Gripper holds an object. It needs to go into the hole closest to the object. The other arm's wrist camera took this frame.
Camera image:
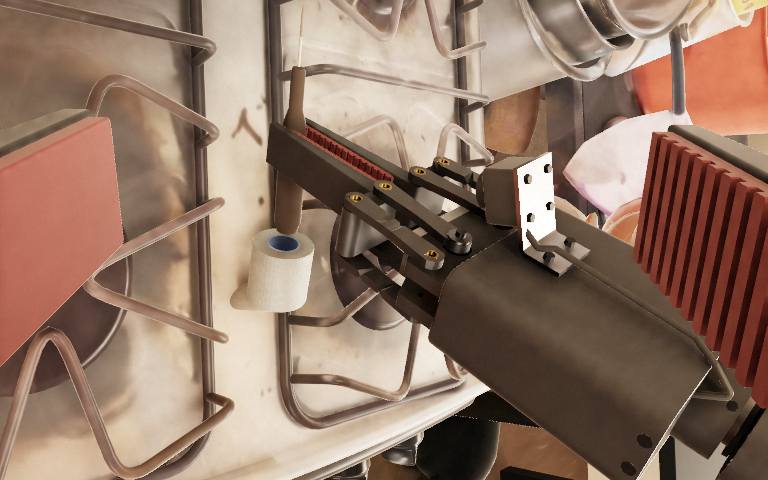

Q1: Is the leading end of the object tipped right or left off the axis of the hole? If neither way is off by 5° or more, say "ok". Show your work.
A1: Leading end at [286, 230]
50 mm back along its center line: [292, 149]
If it were straight, that would be at [297, 149]
The difference has a component of 5.1 px left
At about 1.9 px/mm, that's 5.1 / 1.9 = 2.7 mm
Its tail end leans asin(2.7 / 50) = 3° that way, so its leading end points right
Answer: ok

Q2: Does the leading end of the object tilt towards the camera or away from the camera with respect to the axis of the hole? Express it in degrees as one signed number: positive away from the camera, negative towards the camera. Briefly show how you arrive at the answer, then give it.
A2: If it were straight, the object would be seen about 61° from end-on
It's seen about 60° from end-on
Its tail end leans 61 - 60 = 1° towards the camera, so its leading end points away from the camera
Answer: +1

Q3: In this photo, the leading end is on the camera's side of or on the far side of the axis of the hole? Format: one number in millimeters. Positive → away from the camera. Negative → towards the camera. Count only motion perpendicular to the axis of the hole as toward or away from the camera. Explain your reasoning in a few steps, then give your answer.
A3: Leading end at [286, 230], hole at [283, 243]
Gap along the axis ≈ 9.9 mm
Pushed straight in, it lands at [284, 245]
Its miss has a component of 2.1 px towards the camera
Scale that way ≈ 0.87 px/mm
Offset = 2.1 / 0.87 = 2.4 mm
Answer: -2.4

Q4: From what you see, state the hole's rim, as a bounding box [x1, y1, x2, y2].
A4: [269, 235, 298, 250]

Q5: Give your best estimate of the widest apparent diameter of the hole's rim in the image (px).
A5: 29 px

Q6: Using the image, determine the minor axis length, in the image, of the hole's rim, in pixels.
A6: 15 px

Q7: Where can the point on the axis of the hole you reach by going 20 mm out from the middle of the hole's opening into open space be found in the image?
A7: [287, 212]

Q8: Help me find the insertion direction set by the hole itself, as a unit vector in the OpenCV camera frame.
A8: [-0.18, 0.86, 0.47]
